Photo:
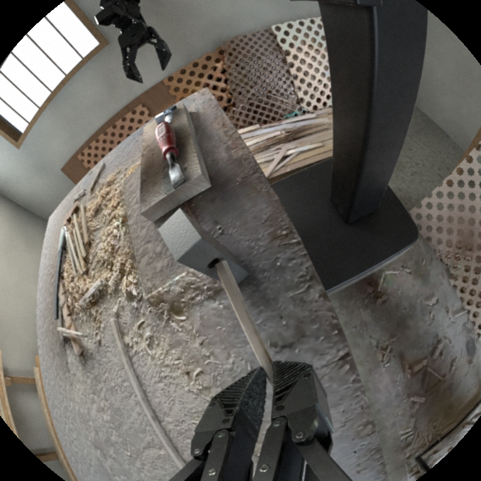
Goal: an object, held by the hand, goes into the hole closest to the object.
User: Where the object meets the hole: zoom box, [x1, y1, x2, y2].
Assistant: [170, 210, 270, 310]
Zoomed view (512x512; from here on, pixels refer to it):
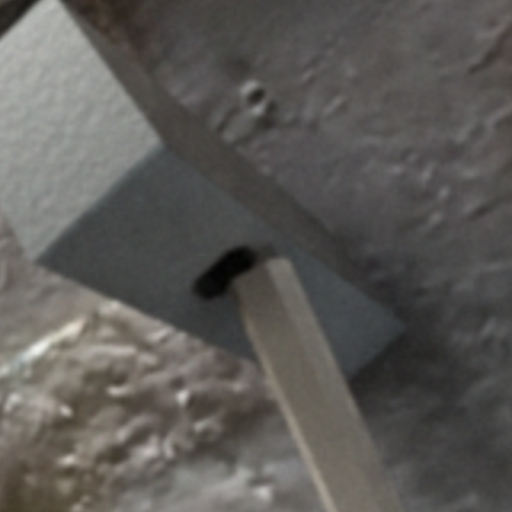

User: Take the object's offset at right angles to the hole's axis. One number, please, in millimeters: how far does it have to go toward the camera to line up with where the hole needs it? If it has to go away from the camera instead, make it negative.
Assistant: +2.1 mm

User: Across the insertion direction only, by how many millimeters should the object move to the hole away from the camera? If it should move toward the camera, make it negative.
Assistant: -2.1 mm

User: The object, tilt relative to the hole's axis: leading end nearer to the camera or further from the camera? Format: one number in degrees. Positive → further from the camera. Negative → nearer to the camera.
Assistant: -13

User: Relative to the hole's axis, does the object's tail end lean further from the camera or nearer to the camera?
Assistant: Further

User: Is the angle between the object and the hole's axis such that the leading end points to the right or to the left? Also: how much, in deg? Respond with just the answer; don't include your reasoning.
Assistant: Right, 13°

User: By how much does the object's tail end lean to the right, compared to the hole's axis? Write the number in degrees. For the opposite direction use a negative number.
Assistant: -13

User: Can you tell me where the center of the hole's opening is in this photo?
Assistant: (225, 273)

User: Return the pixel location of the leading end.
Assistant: (258, 273)

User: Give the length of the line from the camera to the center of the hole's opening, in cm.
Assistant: 17.4 cm

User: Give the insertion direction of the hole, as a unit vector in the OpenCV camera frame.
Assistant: [-0.59, -0.65, 0.49]

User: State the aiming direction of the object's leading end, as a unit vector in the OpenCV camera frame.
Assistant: [-0.42, -0.85, 0.31]

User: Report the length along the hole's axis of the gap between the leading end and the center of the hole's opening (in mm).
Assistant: 2.7 mm

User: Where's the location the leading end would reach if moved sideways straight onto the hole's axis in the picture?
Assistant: (234, 284)

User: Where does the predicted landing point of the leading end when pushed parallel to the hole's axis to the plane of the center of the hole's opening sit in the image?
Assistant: (249, 262)
